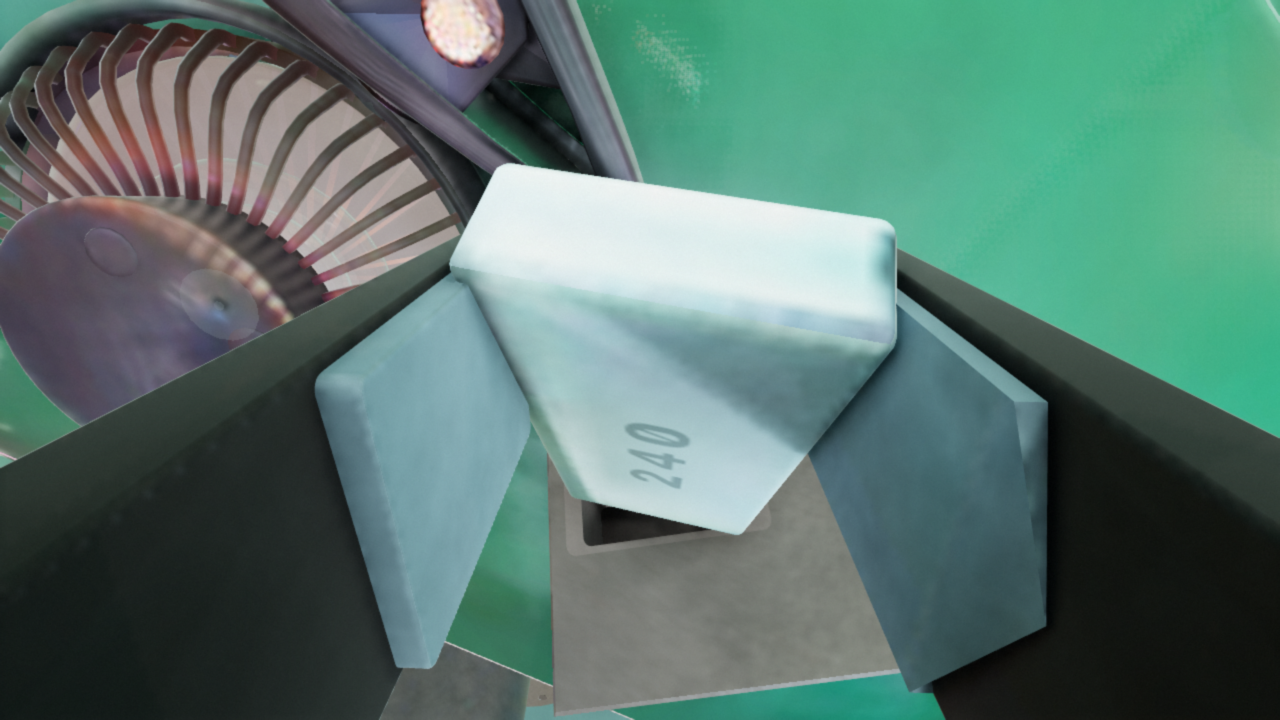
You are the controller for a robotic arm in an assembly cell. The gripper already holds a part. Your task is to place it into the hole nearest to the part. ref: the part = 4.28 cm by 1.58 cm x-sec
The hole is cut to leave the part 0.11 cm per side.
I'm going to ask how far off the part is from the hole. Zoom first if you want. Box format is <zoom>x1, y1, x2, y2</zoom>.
<zoom>250, 100, 780, 630</zoom>
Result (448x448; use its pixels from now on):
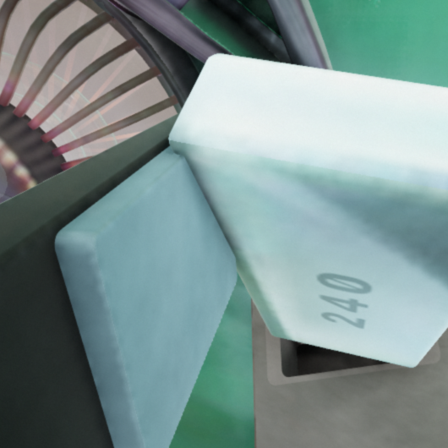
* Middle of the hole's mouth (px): (349, 339)
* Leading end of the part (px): (346, 326)
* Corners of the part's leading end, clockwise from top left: (283, 286), (423, 316), (415, 369), (269, 336)
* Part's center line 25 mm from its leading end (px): (348, 298)
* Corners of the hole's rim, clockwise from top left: (279, 321), (414, 302), (426, 358), (282, 378)
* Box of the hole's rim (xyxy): [279, 302, 426, 378]
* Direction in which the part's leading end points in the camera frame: [0.02, 0.48, 0.88]
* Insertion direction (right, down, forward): [0.11, 0.48, 0.87]

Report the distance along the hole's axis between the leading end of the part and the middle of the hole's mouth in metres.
Hard to tell from nearly end-on: about 0.009 to 0.025 m. A side view would help.
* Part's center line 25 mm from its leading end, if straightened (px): (338, 298)
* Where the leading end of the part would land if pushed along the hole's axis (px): (350, 338)

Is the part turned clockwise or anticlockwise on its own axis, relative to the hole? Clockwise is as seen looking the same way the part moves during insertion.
Clockwise

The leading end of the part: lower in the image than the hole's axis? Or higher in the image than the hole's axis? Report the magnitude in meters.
0.000 m

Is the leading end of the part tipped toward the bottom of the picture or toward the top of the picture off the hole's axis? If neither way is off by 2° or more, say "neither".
neither

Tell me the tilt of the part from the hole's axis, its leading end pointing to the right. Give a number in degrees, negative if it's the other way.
-5

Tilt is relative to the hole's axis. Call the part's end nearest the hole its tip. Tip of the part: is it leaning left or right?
Left.

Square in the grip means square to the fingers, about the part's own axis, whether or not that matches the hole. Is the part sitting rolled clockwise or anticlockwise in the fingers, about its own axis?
Clockwise
